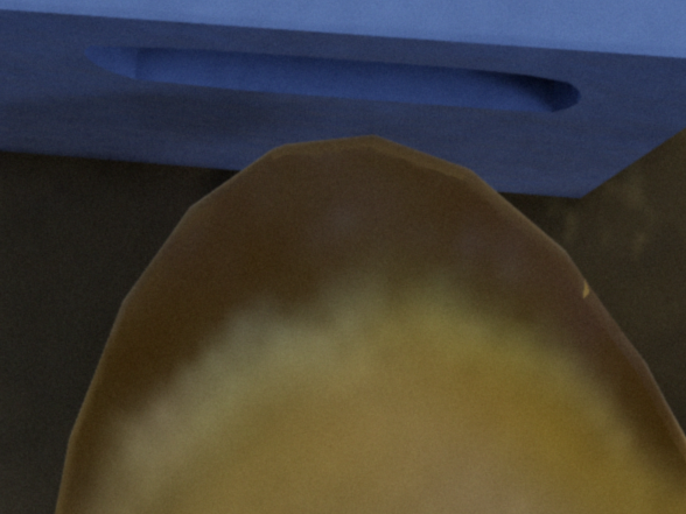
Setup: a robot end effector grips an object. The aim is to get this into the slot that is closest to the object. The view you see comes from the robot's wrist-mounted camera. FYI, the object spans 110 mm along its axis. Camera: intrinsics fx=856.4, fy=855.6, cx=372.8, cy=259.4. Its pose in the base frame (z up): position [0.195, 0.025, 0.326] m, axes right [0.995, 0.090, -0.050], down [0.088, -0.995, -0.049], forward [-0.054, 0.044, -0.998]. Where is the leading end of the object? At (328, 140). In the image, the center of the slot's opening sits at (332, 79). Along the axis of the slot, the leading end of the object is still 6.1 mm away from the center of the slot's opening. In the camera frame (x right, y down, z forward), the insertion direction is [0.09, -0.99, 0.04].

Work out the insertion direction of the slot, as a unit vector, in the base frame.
[0.00, 1.00, 0.00]
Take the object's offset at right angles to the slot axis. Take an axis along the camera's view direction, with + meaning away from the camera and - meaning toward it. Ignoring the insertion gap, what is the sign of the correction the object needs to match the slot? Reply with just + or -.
+
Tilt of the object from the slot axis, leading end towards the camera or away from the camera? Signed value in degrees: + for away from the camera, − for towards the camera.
0
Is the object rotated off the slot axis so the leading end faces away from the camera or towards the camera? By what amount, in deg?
0 degrees
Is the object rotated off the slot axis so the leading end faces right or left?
left
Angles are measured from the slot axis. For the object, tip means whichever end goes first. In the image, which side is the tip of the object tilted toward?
Left
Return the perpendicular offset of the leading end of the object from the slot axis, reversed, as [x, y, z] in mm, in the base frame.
[-0.5, 0.0, -2.6]
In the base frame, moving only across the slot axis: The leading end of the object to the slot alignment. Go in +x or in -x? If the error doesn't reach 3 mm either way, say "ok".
ok
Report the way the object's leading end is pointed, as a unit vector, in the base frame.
[-0.19, 0.98, 0.03]
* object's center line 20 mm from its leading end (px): (351, 364)
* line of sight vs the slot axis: 76 degrees
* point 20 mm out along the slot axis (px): (312, 295)
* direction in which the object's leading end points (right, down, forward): [-0.10, -0.99, 0.03]
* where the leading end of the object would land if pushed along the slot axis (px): (335, 72)
